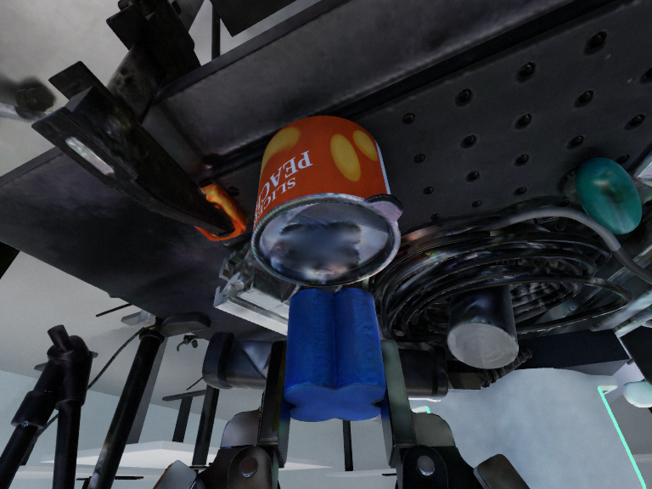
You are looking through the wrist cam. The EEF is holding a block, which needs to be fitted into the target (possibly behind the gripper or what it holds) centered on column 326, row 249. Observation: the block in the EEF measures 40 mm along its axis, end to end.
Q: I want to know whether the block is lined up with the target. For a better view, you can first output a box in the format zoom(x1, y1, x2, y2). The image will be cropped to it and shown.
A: zoom(190, 190, 480, 480)
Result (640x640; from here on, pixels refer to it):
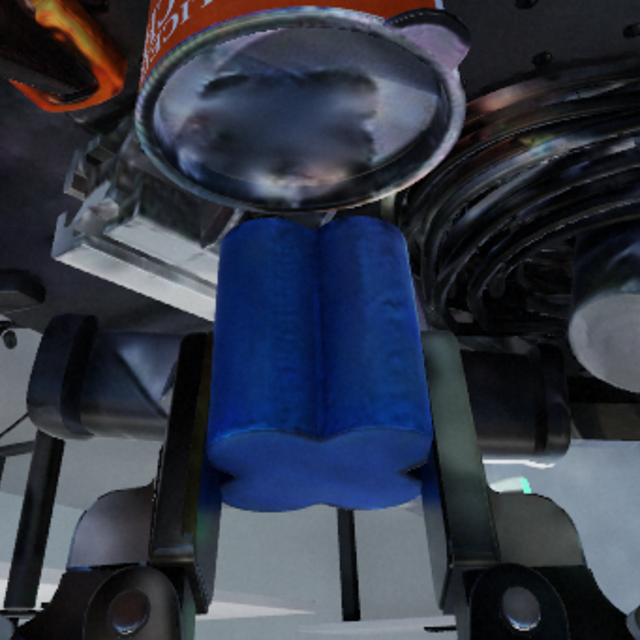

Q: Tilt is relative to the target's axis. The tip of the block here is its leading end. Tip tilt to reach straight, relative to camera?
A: 8° toward the camera.

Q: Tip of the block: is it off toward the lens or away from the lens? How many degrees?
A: Away from the lens, 8°

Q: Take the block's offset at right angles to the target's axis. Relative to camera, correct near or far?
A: Near

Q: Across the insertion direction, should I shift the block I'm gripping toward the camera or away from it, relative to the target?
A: I should shift it toward the camera.
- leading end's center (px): (312, 271)
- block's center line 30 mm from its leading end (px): (318, 415)
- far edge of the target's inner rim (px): (304, 206)
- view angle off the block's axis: 56 degrees
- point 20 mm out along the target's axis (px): (304, 219)
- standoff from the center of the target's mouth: 19.1 mm
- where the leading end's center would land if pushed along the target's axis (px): (309, 192)
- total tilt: 8 degrees
